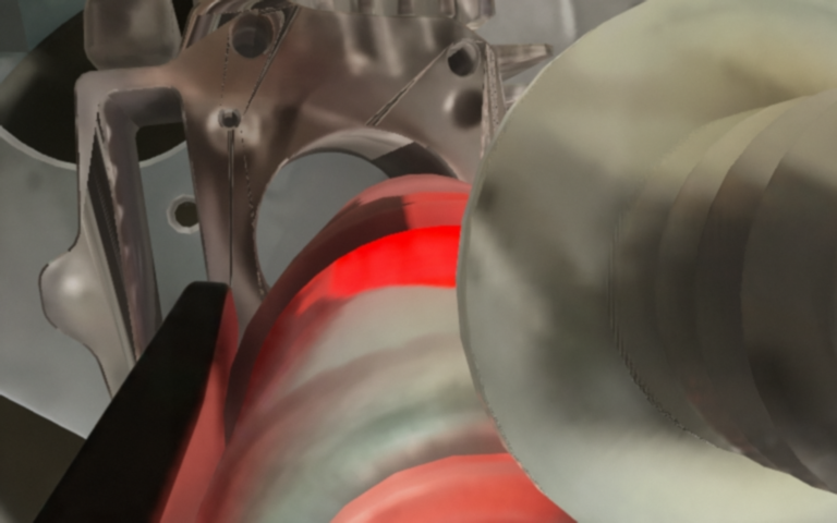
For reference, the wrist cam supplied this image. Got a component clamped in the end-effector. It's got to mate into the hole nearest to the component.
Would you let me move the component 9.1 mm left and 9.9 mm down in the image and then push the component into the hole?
Not yet. That move goes the wrong way. Swing the component's rear end 9.8 deg right and 4.8 deg up in the image, pivoting on its leading end. Move the component 9.1 mm left and 9.9 mm up in the image. Then guide it straight in.
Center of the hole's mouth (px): x=366, y=237
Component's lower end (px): x=422, y=287
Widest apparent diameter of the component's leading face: 226 px
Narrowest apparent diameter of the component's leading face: 221 px
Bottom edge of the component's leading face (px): x=422, y=397
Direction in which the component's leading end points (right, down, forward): [-0.03, -0.12, 0.99]
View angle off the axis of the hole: 8.2 deg
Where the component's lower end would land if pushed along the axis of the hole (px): x=407, y=282
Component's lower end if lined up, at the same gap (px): x=378, y=238
